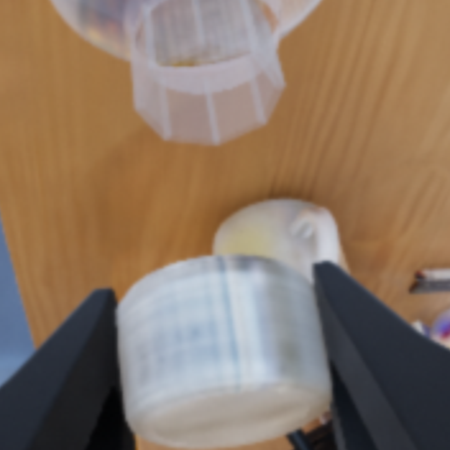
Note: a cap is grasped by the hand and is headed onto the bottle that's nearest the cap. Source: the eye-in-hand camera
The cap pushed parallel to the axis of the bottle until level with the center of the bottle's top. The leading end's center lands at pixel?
x=192, y=145

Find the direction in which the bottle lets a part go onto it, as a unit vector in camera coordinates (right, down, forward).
[-0.15, -0.73, 0.66]

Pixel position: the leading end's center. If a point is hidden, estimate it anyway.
x=214, y=298

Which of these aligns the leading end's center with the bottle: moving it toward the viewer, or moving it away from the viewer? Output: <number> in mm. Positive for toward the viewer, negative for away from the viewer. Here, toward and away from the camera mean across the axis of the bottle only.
11.1

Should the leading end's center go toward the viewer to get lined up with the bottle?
yes

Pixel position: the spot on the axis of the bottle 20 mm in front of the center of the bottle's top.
x=227, y=200

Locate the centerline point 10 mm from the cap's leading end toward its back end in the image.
x=222, y=359

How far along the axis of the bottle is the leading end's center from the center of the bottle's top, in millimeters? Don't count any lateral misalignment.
29.4 mm

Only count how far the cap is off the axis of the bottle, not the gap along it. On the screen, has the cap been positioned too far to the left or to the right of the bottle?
It has been positioned too far to the left.

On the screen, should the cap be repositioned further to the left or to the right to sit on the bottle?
It should be repositioned further to the right.

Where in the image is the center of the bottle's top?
x=210, y=98

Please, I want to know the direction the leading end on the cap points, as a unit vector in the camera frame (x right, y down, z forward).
[-0.14, -0.75, 0.64]

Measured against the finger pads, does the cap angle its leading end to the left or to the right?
left
